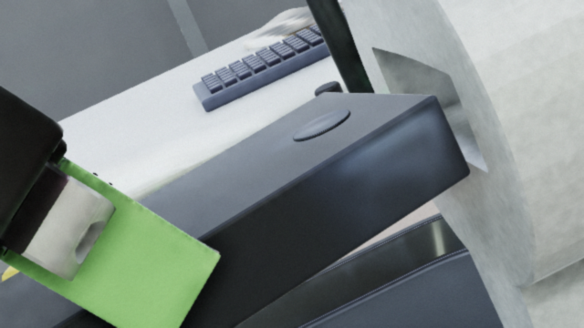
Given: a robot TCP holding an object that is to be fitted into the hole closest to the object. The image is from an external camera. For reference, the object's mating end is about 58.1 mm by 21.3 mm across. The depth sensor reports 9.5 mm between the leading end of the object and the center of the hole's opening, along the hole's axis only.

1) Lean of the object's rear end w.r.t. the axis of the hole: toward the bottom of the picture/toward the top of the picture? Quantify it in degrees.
Down, 5°
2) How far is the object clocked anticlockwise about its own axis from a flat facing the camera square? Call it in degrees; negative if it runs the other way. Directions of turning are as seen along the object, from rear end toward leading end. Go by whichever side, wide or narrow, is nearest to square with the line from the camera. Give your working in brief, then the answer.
Across its leading end, its midline runs from (375, 91) to (410, 165)
Square to the camera, that would run from (370, 93) to (415, 164)
So it's rolled about 17° clockwise
Answer: -17
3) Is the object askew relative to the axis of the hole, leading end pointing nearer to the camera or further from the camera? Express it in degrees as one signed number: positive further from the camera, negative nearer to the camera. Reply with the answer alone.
+12
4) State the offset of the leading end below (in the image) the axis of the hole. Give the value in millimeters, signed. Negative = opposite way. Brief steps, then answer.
Leading end at (393, 128), hole at (424, 102)
Gap along the axis ≈ 9.5 mm
Pushed straight in, it lands at (427, 112)
Its miss has a component of 9.8 px toward the bottom of the picture
Scale that way ≈ 4.08 px/mm
Offset = 9.8 / 4.08 = 2.4 mm
Answer: +2.4
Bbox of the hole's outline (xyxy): [369, 43, 489, 173]
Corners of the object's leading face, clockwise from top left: (324, 90), (437, 92), (474, 174), (357, 157)
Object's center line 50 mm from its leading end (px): (223, 233)
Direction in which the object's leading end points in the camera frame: [0.81, -0.49, 0.32]
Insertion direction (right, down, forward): [0.89, -0.43, 0.11]
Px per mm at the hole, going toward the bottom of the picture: 4.1
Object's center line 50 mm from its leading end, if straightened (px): (208, 218)
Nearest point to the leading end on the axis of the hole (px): (389, 119)
